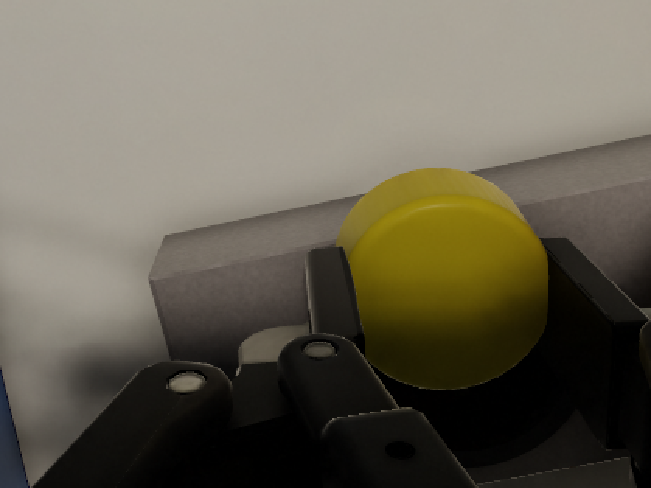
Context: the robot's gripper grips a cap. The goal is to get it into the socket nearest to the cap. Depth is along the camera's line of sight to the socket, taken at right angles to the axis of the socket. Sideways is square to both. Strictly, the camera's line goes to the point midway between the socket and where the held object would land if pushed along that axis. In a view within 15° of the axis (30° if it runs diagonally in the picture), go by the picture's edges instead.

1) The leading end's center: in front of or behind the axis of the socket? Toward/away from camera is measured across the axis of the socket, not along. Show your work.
Leading end at (432, 261), socket at (467, 358)
Gap along the axis ≈ 1.0 mm
Pushed straight in, it lands at (431, 259)
Its miss has a component of 105.7 px toward the viewer
Scale that way ≈ 4.48 px/mm
Offset = 105.7 / 4.48 = 23.6 mm
Final answer: In front
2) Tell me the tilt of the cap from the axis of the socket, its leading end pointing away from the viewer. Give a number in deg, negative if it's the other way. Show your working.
If it were straight, the cap would be seen about 25° from end-on
It's seen about 26° from end-on
Its back end leans 26 - 25 = 1° away from the viewer, so its leading end points toward the viewer
Final answer: -1
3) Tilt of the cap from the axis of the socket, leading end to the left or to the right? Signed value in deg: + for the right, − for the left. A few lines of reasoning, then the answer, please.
Leading end at (432, 261)
10 mm back along its center line: (440, 283)
If it were straight, that would be at (440, 282)
The difference has a component of 0.8 px to the left
At about 5.31 px/mm, that's 0.8 / 5.31 = 0.2 mm
Its back end leans asin(0.2 / 10) = 1° that way, so its leading end points to the right
Final answer: 1
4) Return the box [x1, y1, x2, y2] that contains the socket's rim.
[362, 260, 572, 451]
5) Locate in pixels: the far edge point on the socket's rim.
(500, 445)
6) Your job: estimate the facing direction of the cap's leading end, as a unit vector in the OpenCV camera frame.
[0.02, -0.27, 0.96]
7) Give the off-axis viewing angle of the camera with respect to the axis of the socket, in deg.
31
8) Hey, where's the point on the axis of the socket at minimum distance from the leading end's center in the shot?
(468, 361)
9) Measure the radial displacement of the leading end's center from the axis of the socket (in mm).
23.6
